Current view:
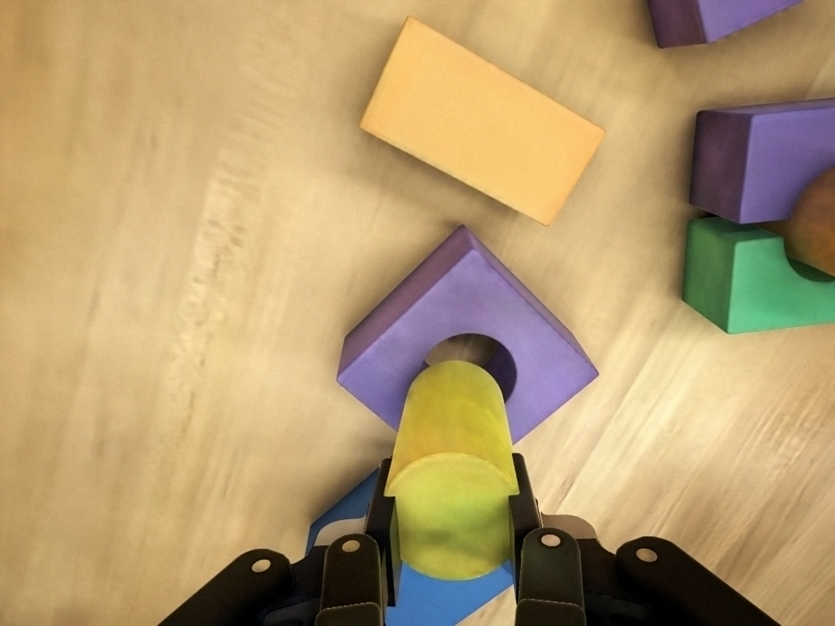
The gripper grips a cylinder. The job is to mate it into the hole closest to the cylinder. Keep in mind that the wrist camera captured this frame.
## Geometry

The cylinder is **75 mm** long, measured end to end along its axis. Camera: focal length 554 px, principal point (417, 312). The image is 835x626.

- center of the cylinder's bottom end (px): (454, 405)
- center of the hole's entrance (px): (467, 378)
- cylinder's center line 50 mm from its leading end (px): (453, 472)
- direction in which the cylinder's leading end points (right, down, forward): [0.07, -0.24, 0.97]
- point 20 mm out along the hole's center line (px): (474, 404)
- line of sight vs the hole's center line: 30°
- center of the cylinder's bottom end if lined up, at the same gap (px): (469, 386)
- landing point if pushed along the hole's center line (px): (452, 396)
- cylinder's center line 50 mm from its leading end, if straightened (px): (469, 492)
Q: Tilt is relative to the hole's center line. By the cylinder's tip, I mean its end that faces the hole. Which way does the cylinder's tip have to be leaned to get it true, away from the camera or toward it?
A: Toward
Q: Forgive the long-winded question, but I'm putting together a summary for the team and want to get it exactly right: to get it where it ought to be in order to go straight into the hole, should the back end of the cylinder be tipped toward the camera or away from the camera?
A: Away
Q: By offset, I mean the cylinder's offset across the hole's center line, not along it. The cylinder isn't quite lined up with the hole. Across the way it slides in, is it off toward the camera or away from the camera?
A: away
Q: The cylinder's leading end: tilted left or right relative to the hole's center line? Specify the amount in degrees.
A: right, 4°
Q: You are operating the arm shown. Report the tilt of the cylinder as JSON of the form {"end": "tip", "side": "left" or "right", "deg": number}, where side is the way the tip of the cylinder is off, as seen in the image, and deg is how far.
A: {"end": "tip", "side": "right", "deg": 4}
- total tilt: 10°
